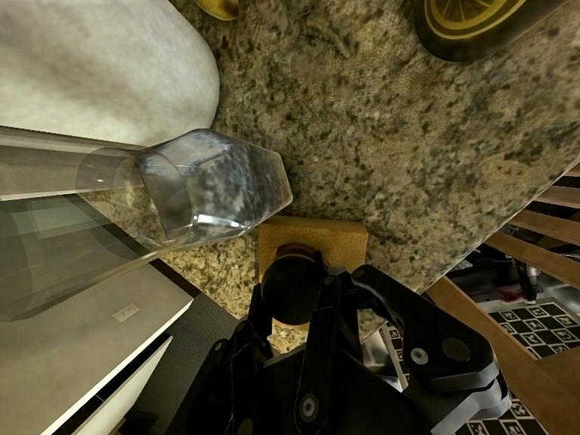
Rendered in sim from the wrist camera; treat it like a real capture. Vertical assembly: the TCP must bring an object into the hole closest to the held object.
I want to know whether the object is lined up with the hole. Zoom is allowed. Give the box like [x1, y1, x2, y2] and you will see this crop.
[250, 210, 360, 320]
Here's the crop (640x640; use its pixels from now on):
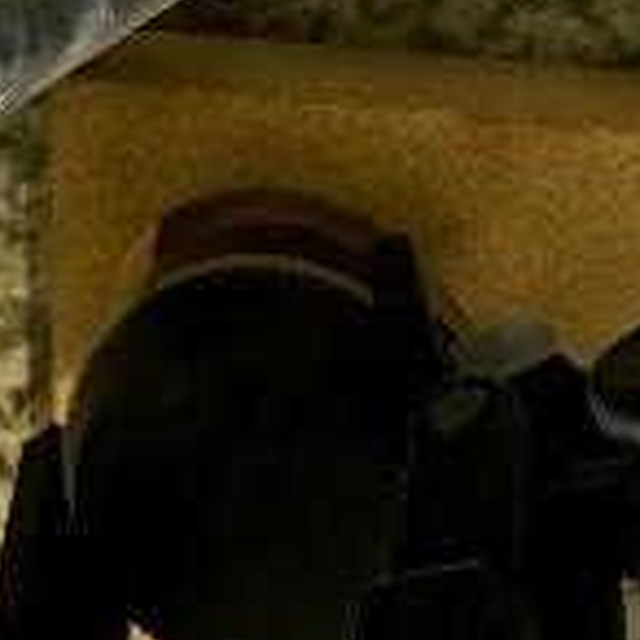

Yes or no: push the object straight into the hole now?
No. Swing the object's back end 7° left and 7° away from the camera, pivoting on its leading end. Then guide it straight in.

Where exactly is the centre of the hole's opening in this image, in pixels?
(271, 349)

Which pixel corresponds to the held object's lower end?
(266, 362)

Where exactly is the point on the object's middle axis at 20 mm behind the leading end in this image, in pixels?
(259, 426)

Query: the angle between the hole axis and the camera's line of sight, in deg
31

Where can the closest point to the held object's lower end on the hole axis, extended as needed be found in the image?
(266, 361)

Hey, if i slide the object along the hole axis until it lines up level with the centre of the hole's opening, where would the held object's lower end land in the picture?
(271, 350)

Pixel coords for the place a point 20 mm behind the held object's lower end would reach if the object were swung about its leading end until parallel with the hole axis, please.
(238, 433)
